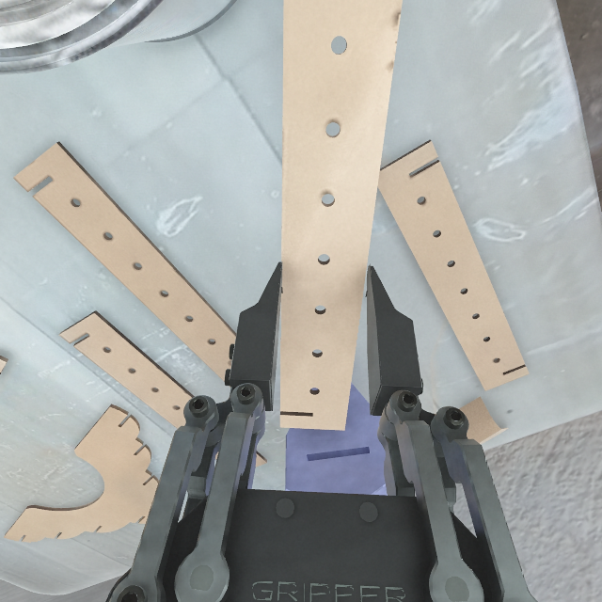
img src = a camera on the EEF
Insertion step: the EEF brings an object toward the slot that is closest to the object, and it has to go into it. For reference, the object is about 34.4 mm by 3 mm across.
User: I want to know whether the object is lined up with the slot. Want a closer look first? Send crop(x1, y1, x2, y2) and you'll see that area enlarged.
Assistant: crop(180, 210, 470, 500)
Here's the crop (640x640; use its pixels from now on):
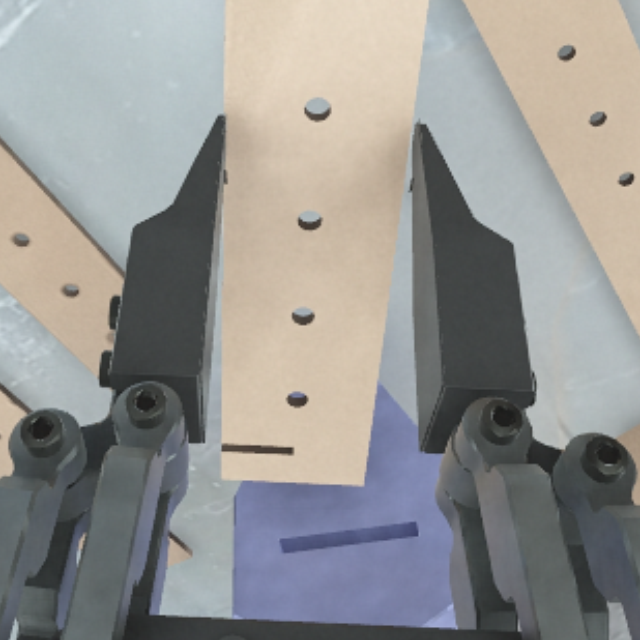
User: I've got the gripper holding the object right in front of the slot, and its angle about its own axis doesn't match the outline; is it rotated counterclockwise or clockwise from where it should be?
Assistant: It's rotated 3° clockwise from where it should be.
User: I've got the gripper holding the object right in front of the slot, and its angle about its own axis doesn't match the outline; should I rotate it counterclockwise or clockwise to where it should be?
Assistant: Rotate it 3° counterclockwise.
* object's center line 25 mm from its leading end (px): [297, 403]
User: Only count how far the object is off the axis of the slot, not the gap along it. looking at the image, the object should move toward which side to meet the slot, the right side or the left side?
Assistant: the right side
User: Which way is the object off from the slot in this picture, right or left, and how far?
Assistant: Left, 10.2 mm
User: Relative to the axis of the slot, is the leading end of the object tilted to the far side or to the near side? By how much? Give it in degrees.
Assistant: near side, 1°
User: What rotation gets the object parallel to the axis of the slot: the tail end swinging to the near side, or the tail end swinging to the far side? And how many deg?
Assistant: near side, 1°
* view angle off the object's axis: 40°
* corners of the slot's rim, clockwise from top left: [279, 539], [416, 521], [419, 536], [279, 554]
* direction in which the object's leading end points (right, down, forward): [-0.03, 0.84, 0.54]
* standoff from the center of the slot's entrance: 25.0 mm
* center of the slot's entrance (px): [348, 537]
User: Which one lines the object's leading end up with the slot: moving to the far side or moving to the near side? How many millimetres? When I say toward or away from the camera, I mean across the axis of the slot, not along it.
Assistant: near side, 2.4 mm
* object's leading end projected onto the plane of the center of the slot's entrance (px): [307, 538]
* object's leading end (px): [292, 477]
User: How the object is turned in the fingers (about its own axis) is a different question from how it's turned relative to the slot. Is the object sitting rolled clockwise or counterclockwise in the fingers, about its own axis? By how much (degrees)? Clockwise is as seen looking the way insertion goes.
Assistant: 0°
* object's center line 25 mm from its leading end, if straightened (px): [274, 408]
